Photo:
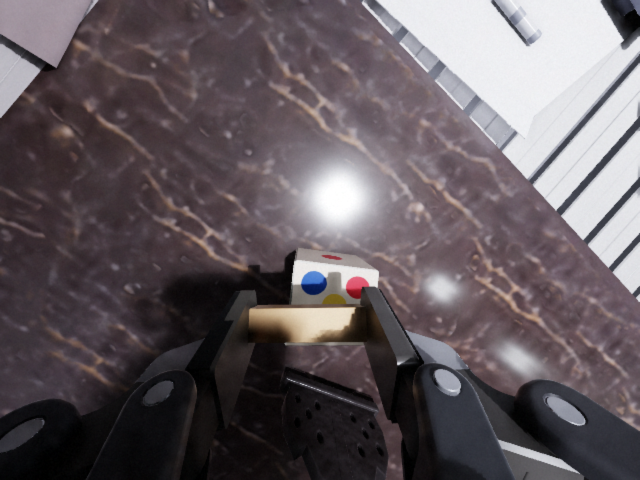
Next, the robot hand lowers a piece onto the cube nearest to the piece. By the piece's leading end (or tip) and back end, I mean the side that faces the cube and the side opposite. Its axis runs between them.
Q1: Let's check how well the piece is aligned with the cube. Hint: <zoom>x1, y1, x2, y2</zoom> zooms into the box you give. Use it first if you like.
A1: <zoom>190, 190, 420, 420</zoom>
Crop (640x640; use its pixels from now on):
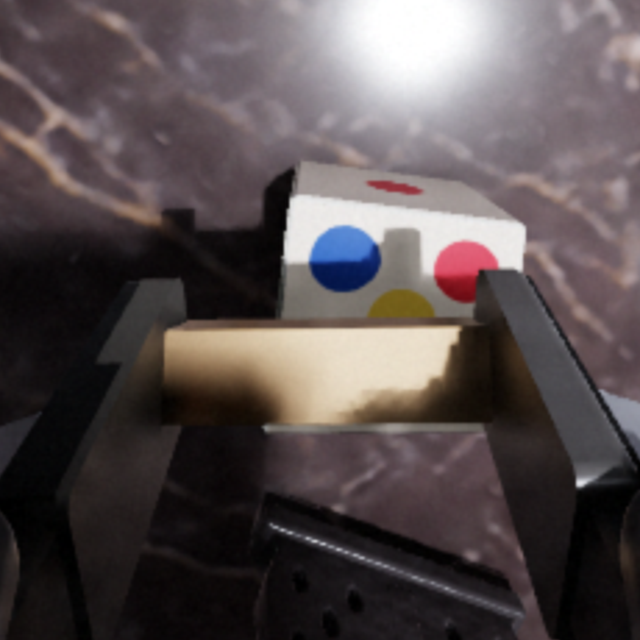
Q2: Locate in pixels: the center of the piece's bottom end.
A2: (328, 359)
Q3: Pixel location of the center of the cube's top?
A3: (396, 323)
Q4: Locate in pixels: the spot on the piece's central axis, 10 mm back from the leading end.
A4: (330, 370)
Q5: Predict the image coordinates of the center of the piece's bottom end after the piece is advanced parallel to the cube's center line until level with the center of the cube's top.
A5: (324, 279)
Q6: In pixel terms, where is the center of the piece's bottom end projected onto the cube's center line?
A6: (428, 418)
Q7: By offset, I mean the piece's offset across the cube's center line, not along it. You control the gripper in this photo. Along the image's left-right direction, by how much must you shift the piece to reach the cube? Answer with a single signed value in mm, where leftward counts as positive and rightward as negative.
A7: -13.8 mm
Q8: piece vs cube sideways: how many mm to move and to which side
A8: 13.8 mm, right
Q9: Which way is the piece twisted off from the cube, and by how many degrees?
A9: Counterclockwise, 3°
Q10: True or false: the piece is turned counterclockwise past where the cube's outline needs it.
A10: True
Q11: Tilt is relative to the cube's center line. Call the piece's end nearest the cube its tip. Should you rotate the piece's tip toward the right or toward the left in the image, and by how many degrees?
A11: Toward the right, 4°
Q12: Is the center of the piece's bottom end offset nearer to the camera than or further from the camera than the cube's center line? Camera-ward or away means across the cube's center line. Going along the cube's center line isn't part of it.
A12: Nearer
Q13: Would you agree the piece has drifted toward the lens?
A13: Yes
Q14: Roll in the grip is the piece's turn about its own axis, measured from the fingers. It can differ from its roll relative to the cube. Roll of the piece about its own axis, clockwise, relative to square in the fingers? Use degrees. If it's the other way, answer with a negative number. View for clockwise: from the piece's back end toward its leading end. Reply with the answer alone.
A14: 1
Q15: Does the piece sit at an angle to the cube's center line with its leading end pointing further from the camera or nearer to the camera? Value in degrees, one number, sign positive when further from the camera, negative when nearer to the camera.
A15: 18
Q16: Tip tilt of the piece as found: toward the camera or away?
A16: As found, the tip is tilted 18° away from the camera.
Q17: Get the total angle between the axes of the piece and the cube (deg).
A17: 18°
